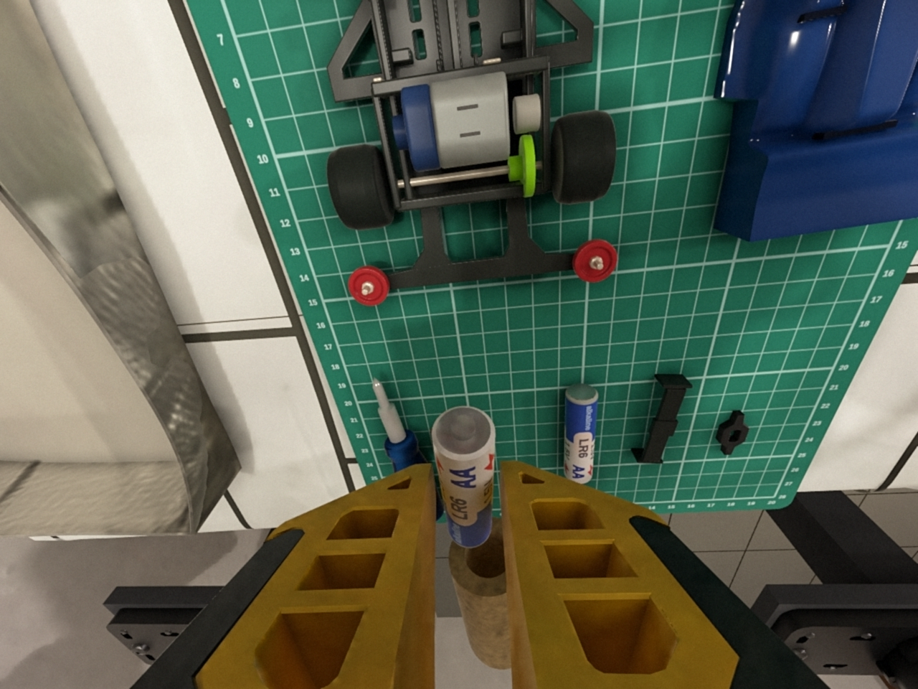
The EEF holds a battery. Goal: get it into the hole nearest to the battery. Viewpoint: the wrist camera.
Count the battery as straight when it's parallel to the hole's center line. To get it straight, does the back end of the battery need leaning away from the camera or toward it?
Away from the camera
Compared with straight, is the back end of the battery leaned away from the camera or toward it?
Toward the camera
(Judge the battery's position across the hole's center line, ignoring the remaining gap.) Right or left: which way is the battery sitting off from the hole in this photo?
left
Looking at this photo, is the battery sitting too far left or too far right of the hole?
It's sitting too far left.
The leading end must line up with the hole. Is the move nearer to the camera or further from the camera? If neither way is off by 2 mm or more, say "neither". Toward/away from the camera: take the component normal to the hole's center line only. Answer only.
neither
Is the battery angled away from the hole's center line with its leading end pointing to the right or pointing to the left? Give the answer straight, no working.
Left
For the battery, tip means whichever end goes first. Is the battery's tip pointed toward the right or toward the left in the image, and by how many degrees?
Toward the left, 3°
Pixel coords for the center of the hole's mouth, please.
(488, 552)
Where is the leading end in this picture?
(469, 525)
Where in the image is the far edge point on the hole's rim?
(484, 530)
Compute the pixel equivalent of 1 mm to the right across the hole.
3.2
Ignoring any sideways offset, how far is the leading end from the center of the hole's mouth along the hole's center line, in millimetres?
16.2 mm
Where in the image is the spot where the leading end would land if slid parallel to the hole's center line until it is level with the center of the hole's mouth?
(475, 557)
